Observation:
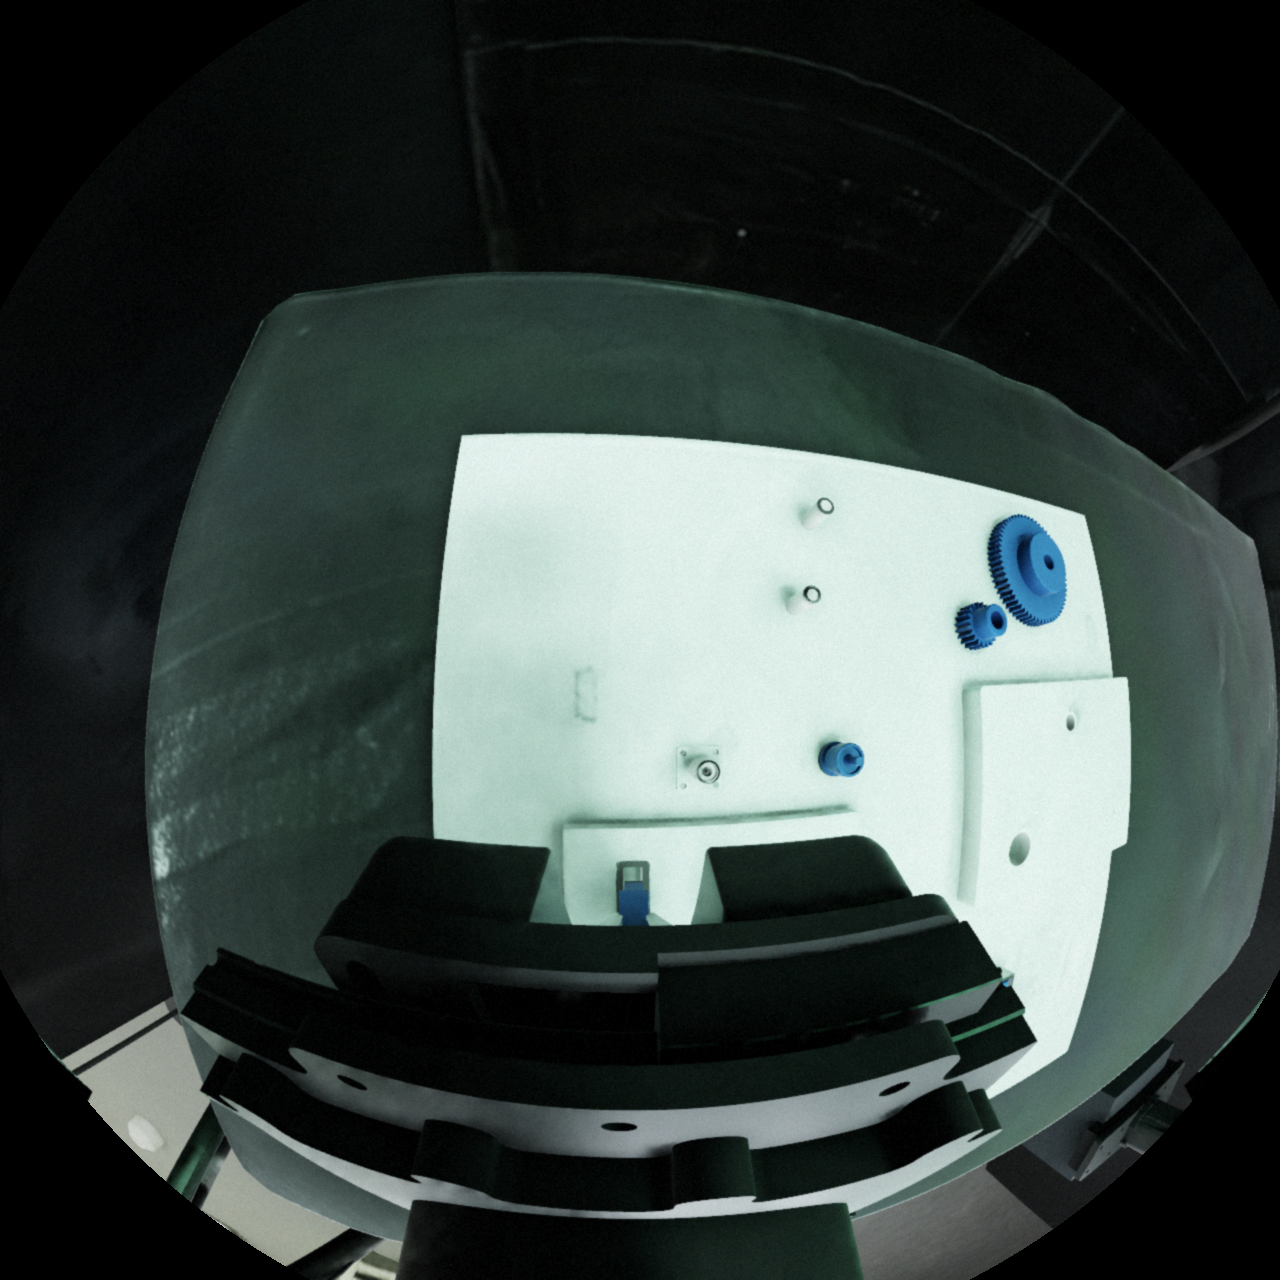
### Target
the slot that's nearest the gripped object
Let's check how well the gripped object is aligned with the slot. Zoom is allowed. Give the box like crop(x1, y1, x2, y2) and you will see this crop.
crop(590, 850, 690, 950)
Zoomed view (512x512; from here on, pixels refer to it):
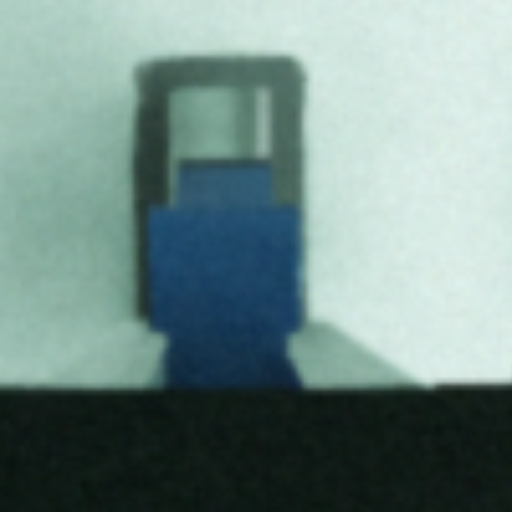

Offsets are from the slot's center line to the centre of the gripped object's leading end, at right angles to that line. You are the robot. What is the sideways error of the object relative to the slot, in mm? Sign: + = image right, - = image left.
-1 mm

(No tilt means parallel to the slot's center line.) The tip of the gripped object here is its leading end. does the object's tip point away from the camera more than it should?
no

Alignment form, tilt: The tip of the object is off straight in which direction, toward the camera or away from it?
The tip is off straight by 7° toward the camera.

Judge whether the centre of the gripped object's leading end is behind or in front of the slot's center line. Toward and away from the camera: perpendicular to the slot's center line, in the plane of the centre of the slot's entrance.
behind

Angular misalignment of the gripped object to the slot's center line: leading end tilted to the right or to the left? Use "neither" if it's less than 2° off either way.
right

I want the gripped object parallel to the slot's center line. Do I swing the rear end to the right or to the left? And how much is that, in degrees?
7° right

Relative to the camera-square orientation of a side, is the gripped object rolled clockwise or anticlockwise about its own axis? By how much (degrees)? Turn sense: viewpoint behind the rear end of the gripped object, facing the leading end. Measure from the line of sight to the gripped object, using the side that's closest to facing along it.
1° anticlockwise

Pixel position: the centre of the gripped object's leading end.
(227, 274)

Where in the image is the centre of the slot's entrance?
(219, 213)

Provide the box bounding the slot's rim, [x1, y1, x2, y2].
[167, 86, 271, 336]

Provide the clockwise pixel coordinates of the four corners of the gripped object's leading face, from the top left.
(176, 159), (272, 157), (276, 384), (183, 385)

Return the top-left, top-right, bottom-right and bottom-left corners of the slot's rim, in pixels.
(167, 88), (271, 86), (271, 333), (169, 336)

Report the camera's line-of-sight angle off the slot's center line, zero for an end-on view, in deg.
19

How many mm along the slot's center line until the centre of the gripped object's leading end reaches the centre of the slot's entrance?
8 mm

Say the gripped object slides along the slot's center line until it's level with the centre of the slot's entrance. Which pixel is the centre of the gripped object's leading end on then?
(217, 236)
